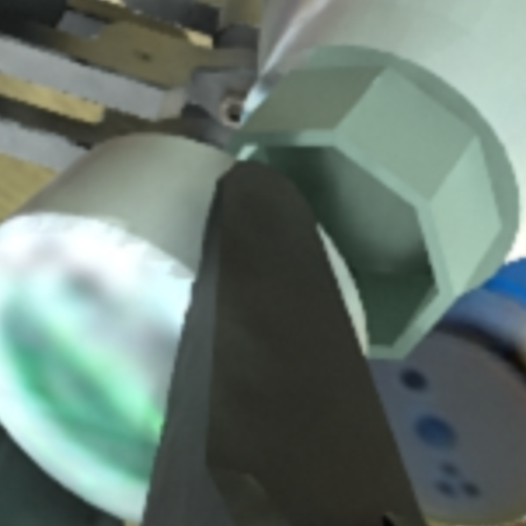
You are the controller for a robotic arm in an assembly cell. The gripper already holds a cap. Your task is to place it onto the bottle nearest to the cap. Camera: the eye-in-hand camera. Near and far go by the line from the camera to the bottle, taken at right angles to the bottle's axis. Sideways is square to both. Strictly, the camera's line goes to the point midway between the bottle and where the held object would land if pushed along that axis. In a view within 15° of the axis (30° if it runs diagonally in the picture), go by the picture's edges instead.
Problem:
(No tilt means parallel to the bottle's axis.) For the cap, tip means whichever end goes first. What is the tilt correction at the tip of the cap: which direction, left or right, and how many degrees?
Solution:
Left, 3°
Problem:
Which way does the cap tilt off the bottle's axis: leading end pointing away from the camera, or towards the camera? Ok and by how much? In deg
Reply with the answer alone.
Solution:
1° away
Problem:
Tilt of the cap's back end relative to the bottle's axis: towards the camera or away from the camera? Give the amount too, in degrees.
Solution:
1° towards
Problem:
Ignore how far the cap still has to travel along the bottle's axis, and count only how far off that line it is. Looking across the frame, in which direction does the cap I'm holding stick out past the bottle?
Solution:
To the left.
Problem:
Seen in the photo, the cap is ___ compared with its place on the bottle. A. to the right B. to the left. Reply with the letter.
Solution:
B
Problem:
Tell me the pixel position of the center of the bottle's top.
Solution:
(319, 248)
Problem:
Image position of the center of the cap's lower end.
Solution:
(205, 288)
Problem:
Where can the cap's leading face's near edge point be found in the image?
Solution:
(286, 180)
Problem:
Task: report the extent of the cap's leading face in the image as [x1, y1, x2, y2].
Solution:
[54, 129, 370, 434]
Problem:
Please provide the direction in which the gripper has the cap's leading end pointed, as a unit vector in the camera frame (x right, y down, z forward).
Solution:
[0.48, -0.48, 0.73]
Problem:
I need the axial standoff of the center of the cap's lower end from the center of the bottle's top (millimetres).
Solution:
9
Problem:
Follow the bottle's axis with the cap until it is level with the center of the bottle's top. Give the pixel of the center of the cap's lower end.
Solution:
(256, 225)
